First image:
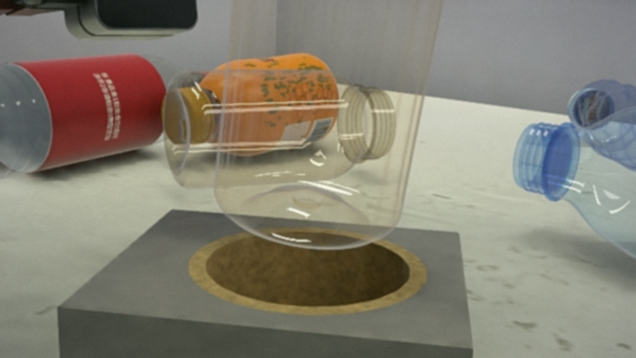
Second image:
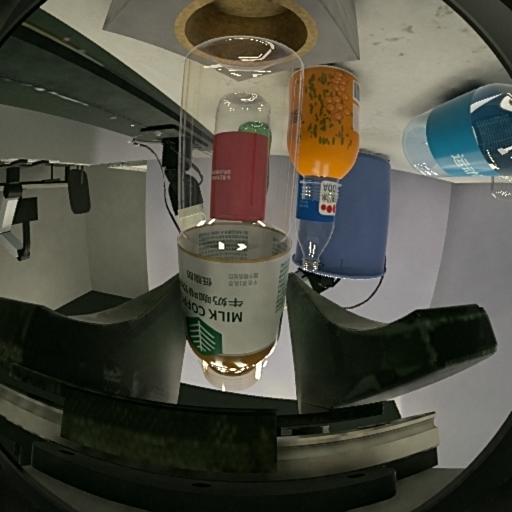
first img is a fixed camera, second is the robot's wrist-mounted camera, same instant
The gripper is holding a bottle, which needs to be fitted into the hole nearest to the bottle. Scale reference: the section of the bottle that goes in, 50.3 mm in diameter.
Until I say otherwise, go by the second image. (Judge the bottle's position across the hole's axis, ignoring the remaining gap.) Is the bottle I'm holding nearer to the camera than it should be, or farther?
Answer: It's nearer than it should be.
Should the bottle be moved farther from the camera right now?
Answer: Yes
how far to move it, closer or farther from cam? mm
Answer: farther, 2 mm
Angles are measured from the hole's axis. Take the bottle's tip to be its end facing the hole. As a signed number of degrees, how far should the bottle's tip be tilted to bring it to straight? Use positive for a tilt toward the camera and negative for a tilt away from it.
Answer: -9°
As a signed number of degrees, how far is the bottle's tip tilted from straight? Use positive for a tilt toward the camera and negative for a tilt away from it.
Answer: +9°
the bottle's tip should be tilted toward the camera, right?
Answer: no
